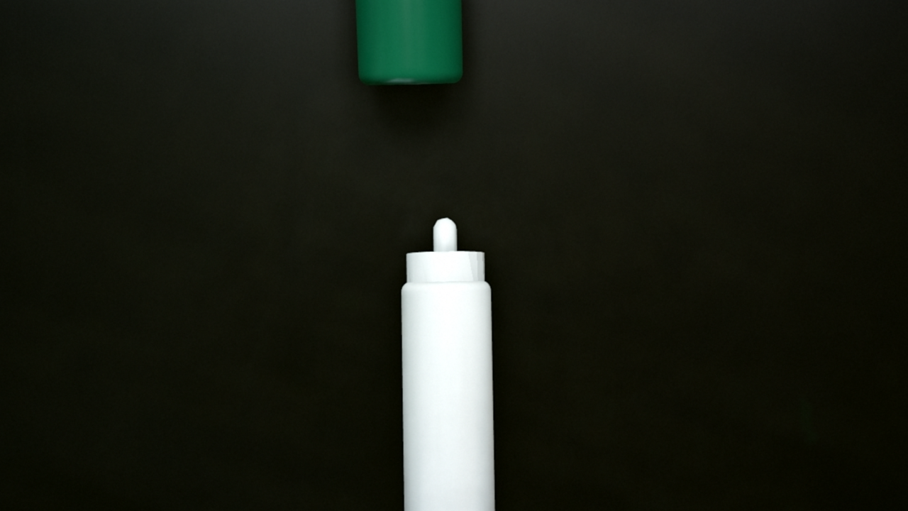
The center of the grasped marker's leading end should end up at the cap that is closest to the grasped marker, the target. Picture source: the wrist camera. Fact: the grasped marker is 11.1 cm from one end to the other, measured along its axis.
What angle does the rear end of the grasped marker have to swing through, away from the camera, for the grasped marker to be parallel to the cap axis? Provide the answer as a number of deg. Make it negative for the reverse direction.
14
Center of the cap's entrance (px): (411, 83)
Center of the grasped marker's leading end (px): (444, 218)
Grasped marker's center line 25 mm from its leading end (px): (446, 349)
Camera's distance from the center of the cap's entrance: 16.6 cm
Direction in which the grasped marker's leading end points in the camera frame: [-0.02, -1.00, 0.05]
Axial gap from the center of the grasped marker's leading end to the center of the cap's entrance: 25.4 mm
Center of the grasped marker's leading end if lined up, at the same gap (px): (415, 220)
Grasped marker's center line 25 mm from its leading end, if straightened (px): (447, 343)
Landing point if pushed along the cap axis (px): (441, 82)
